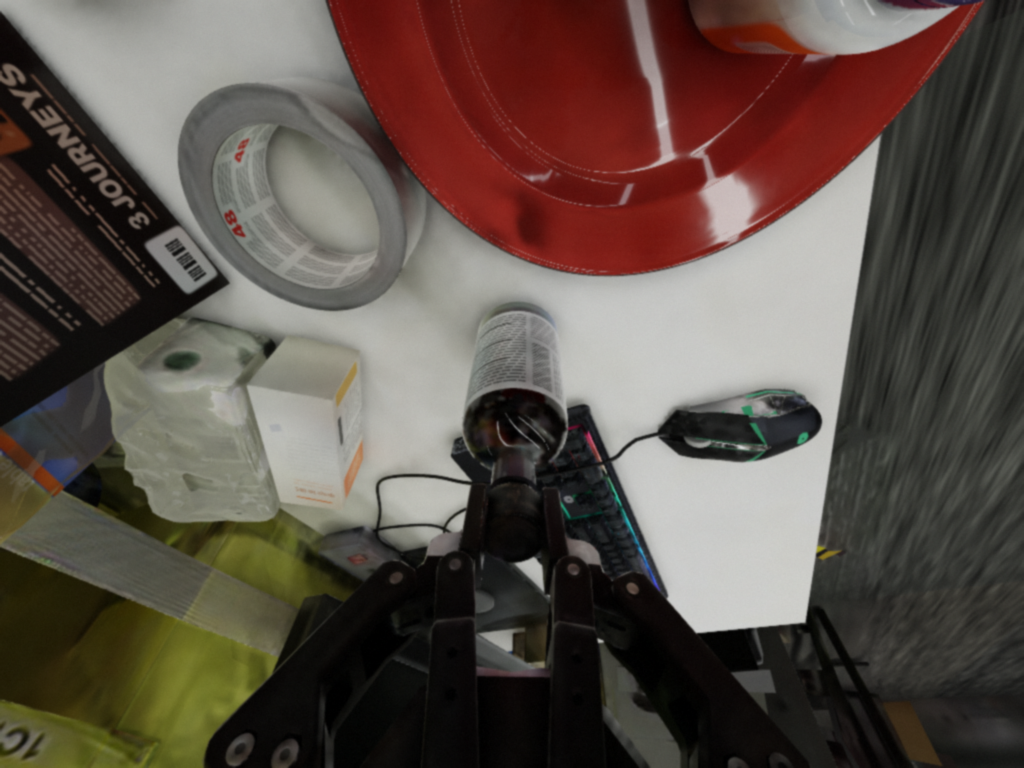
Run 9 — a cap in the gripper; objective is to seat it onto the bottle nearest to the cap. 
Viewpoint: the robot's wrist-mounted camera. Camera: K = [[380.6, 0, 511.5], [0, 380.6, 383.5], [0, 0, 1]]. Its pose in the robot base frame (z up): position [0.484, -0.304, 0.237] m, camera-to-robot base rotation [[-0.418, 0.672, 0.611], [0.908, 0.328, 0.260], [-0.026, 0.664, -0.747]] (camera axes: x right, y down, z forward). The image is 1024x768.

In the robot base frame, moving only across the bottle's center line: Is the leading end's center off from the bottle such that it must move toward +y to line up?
Yes
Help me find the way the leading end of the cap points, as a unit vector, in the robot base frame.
[0.34, 0.14, -0.93]
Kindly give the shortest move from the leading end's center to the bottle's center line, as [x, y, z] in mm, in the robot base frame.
[3.2, 1.5, 0.0]
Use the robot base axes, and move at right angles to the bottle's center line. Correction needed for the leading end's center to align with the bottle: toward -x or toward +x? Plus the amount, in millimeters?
+x, 3.2 mm
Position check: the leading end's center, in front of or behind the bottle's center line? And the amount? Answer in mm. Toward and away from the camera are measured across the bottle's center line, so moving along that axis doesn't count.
In front, 3.5 mm
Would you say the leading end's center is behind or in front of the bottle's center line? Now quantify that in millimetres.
In front, 3.5 mm
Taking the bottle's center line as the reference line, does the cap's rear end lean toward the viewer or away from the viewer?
Toward
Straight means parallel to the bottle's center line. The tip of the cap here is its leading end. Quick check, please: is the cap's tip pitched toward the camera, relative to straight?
No
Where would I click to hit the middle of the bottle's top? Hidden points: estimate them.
(513, 489)
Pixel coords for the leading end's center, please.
(512, 506)
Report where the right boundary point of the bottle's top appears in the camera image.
(536, 489)
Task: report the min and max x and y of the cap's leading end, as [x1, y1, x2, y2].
[483, 482, 542, 530]
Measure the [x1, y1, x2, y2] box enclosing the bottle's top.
[490, 475, 536, 501]
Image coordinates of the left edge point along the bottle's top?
(490, 488)
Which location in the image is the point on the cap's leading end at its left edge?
(482, 506)
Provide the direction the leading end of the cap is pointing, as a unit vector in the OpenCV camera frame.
[0.01, -0.35, 0.94]
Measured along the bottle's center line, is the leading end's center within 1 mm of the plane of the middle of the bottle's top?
No
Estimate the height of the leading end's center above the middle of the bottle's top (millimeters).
11.6 mm
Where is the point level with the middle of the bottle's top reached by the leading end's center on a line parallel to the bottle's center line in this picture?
(513, 484)
